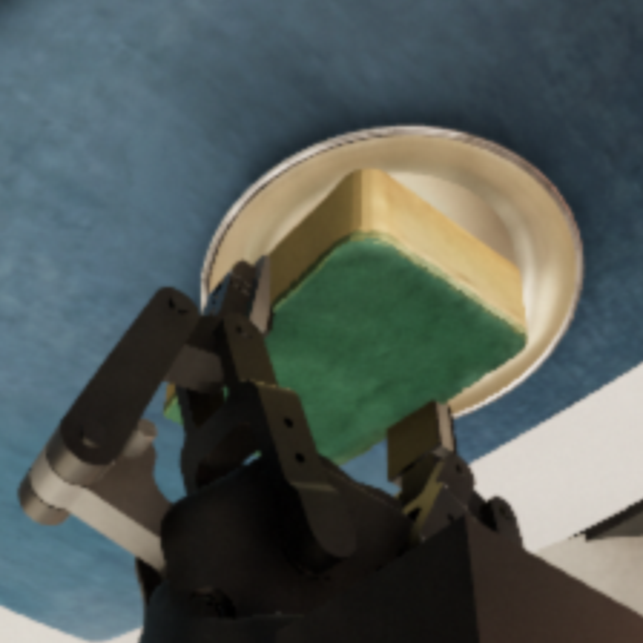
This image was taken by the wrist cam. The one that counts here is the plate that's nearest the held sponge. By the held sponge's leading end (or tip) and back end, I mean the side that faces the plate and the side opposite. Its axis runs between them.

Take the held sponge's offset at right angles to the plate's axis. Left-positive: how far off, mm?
21 mm

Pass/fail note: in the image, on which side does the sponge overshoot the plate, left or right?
Left

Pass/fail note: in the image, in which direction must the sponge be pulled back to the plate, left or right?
Right

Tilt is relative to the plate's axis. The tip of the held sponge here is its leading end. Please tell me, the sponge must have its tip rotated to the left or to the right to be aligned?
To the left.

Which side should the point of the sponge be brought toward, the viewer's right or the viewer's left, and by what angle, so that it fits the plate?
The viewer's left, 6°

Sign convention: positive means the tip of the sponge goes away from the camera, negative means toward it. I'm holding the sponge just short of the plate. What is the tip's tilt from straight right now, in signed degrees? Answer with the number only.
-7

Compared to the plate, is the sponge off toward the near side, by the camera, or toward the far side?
Toward the near side, 12 mm.

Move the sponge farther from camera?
Yes
